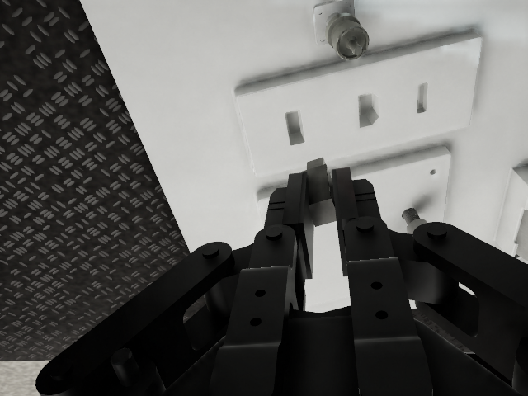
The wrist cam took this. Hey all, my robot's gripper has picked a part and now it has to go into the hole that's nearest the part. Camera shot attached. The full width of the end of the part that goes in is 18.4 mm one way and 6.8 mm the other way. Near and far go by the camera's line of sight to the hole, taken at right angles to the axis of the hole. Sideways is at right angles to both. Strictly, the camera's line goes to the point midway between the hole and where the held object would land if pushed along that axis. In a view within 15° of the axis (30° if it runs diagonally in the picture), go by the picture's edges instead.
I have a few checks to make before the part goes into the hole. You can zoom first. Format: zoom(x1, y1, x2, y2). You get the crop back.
zoom(230, 80, 440, 290)
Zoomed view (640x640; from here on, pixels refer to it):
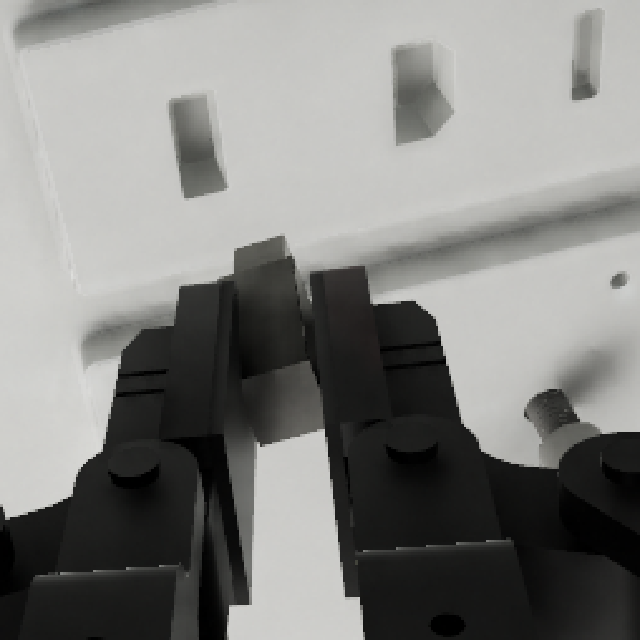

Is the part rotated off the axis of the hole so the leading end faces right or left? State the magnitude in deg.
Right, 10 deg

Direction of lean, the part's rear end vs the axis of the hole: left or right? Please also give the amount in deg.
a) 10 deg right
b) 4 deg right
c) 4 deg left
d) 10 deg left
d

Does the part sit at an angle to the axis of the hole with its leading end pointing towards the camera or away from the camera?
Away

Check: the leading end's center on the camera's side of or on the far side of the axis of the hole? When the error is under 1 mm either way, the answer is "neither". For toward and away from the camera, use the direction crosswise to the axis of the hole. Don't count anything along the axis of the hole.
Camera's side

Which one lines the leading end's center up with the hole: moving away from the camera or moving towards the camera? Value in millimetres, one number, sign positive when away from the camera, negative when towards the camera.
5

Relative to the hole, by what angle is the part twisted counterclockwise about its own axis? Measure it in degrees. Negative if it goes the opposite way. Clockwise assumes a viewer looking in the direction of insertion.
12

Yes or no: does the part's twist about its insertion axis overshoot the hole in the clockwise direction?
No

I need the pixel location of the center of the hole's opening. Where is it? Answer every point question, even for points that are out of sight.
(198, 146)

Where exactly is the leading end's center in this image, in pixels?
(282, 300)

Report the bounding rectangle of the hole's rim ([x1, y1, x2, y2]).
[167, 89, 228, 200]

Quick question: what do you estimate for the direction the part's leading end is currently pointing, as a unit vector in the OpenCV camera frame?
[0.10, -0.52, 0.85]

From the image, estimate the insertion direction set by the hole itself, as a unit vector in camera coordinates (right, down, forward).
[-0.16, -0.65, 0.75]

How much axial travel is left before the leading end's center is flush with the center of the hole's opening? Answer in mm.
48 mm

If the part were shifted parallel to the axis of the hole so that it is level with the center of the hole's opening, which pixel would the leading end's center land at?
(206, 114)
